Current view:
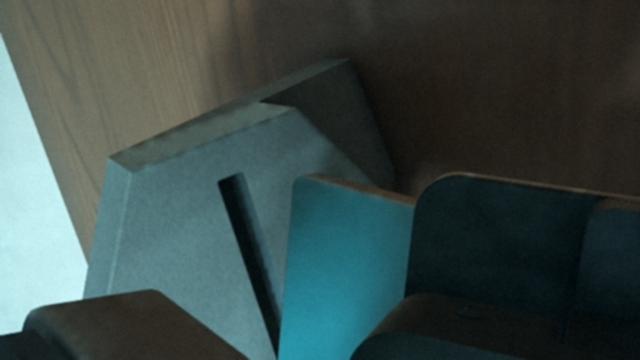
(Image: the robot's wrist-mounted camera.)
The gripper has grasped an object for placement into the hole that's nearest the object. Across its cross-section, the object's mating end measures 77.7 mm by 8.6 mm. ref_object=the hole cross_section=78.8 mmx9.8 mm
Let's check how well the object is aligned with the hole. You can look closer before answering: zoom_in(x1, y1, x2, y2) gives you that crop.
zoom_in(120, 30, 450, 360)
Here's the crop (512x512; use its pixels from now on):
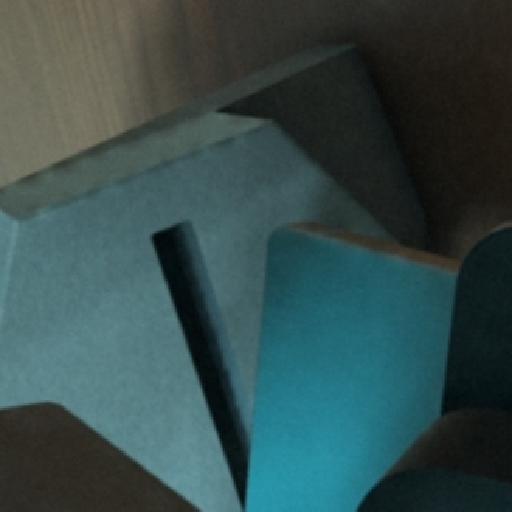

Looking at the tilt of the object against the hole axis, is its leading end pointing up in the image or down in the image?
up

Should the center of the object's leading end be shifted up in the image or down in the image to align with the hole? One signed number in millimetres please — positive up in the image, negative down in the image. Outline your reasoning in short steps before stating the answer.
Leading end at (267, 402), hole at (222, 385)
Gap along the axis ≈ 26.1 mm
Pushed straight in, it lands at (219, 369)
Its miss has a component of 16.0 px up in the image
Scale that way ≈ 4.23 px/mm
Offset = 16.0 / 4.23 = 3.8 mm
=> -3.8

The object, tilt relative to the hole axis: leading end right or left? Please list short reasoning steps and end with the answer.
Leading end at (267, 402)
30 mm back along its center line: (373, 450)
If it were straight, that would be at (334, 449)
The difference has a component of 43.7 px right
At about 4.82 px/mm, that's 43.7 / 4.82 = 9.1 mm
Its back end leans asin(9.1 / 30) = 18° that way, so its leading end points left
=> left

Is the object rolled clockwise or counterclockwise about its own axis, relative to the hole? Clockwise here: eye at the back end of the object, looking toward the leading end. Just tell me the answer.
clockwise

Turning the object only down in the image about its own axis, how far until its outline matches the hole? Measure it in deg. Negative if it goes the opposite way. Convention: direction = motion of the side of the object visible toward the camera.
21

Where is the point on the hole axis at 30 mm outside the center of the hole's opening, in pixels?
(278, 425)

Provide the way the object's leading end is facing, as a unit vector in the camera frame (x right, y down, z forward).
[-0.69, -0.19, 0.69]

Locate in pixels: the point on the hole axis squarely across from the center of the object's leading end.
(270, 419)
